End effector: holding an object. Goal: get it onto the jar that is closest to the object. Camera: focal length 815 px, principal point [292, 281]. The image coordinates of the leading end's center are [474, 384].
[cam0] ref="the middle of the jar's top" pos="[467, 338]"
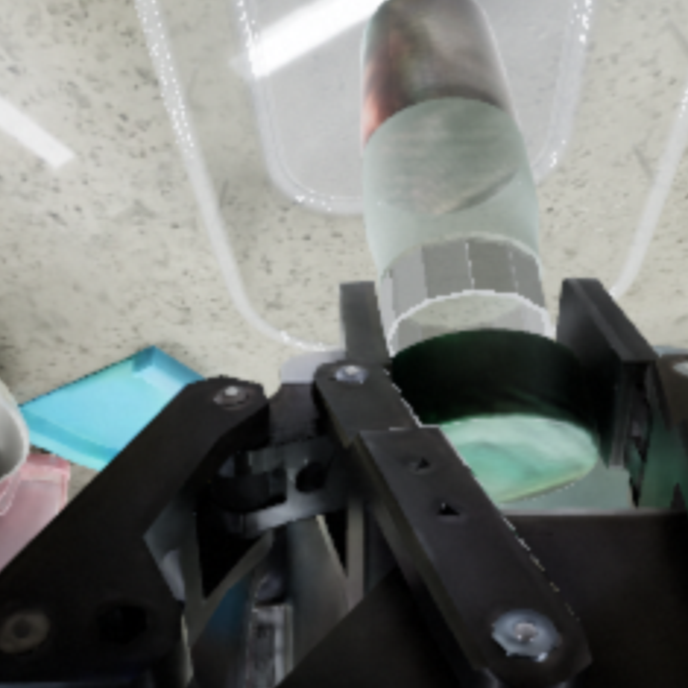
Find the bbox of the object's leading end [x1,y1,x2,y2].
[370, 325, 582, 432]

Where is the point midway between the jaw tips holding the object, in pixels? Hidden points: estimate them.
[462, 317]

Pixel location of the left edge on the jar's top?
[385, 349]

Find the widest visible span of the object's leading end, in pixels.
213 px

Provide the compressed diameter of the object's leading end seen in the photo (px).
105 px

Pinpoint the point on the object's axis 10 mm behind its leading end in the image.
[481, 430]

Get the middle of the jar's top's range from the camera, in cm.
18.2 cm

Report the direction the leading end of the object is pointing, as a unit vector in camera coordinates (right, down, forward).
[0.01, -0.80, 0.60]

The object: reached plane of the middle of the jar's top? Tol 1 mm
No

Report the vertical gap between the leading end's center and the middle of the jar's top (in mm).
16.2 mm

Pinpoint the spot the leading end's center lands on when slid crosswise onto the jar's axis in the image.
[477, 404]

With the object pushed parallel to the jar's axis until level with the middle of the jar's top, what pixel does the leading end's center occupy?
[464, 317]

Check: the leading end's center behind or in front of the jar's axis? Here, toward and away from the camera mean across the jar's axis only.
In front
